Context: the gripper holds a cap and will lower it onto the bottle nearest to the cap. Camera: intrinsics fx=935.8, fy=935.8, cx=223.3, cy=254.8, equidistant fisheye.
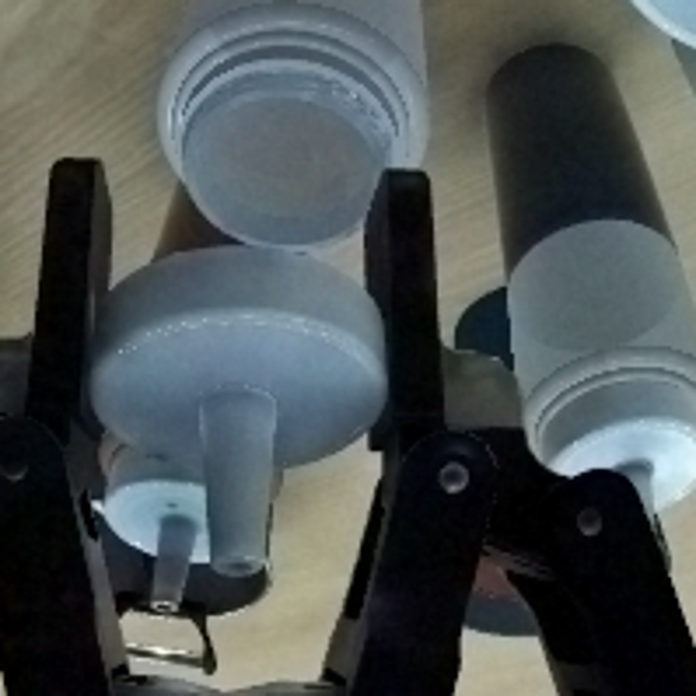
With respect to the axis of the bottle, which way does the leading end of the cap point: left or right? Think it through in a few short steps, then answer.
Leading end at (238, 340)
30 mm back along its center line: (237, 541)
If it were straight, that would be at (206, 526)
The difference has a component of 32.9 px right
At about 8.43 px/mm, that's 32.9 / 8.43 = 3.9 mm
Its back end leans asin(3.9 / 30) = 7° that way, so its leading end points left
Answer: Left

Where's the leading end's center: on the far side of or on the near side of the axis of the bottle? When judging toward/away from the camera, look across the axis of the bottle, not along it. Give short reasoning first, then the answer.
Leading end at (238, 340), bottle at (284, 176)
Gap along the axis ≈ 35.1 mm
Pushed straight on, it lands at (264, 185)
Its miss has a component of 12.1 px to the far side
Scale that way ≈ 4.8 px/mm
Offset = 12.1 / 4.8 = 2.5 mm
Answer: Far side

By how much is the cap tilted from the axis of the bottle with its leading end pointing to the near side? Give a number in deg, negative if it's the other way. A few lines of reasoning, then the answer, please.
If it were straight, the cap would be seen about 48° from end-on
It's seen about 54° from end-on
Its back end leans 54 - 48 = 6° to the far side, so its leading end points to the near side
Answer: +6
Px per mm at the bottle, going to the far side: 4.9
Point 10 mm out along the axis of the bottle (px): (279, 214)
